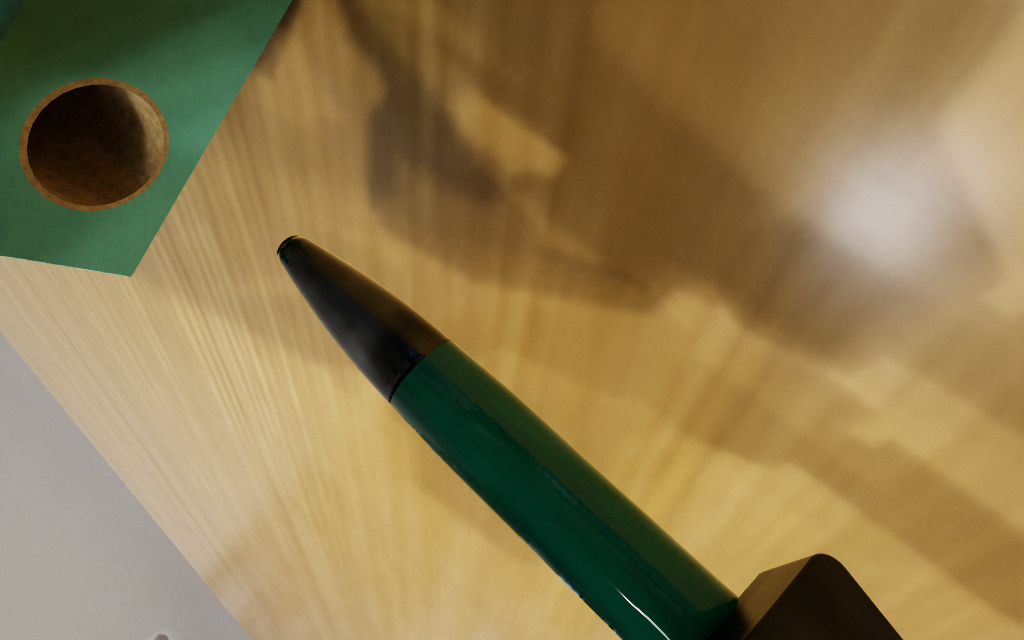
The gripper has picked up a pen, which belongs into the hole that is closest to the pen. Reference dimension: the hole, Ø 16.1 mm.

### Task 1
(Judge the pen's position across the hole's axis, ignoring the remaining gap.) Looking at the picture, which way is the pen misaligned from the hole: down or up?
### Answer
Up
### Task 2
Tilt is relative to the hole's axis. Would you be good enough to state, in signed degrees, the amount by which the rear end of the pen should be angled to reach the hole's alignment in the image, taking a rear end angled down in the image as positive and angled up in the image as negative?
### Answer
-9°
